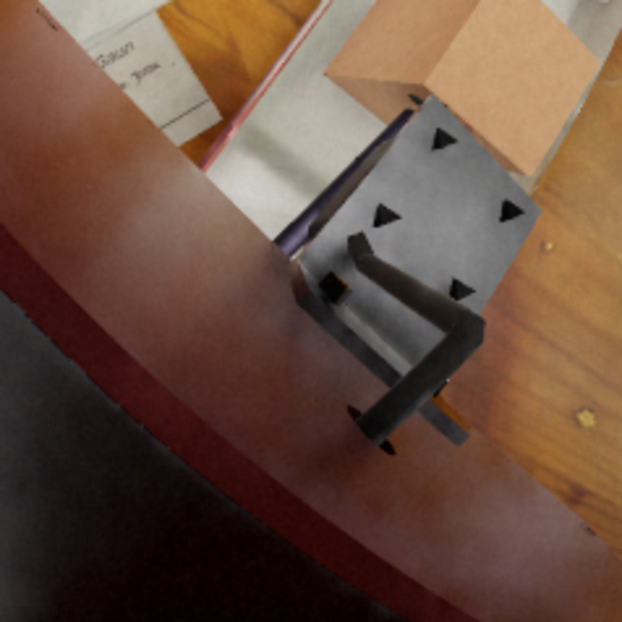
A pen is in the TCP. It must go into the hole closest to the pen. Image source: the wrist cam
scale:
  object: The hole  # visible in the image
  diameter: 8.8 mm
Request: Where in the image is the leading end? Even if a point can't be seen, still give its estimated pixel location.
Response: (415, 114)
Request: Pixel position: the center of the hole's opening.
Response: (423, 105)
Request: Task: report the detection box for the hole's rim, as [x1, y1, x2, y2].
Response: [410, 95, 436, 115]
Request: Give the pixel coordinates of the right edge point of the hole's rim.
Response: (436, 114)
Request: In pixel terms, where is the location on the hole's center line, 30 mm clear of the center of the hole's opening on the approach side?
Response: (359, 194)
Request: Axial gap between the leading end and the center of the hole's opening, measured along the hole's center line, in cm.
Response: 0.3 cm
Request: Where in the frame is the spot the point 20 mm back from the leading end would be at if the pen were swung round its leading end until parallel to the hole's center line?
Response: (373, 173)
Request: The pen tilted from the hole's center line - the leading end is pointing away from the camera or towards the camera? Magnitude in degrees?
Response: 0 deg
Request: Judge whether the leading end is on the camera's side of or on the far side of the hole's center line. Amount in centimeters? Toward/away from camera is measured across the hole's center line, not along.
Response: Unclear from this view: probably between 0.0 cm and 1.5 cm to the far side. I'd look again from closer, or from another side.
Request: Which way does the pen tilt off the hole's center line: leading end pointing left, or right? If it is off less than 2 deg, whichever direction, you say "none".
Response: Right
